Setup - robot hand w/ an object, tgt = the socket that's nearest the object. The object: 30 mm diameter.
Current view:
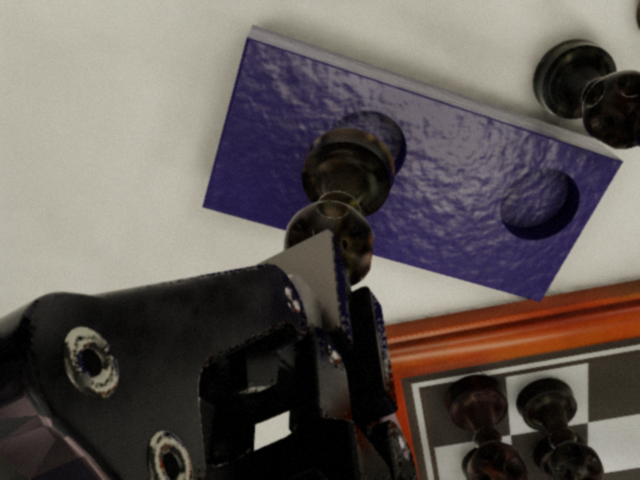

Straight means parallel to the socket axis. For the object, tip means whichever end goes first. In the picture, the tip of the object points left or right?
right
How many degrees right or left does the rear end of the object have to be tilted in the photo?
13° right.
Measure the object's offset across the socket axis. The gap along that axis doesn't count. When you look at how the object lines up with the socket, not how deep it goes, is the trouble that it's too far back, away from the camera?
No
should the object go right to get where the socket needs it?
yes
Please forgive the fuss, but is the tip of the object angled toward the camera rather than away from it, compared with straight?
Yes
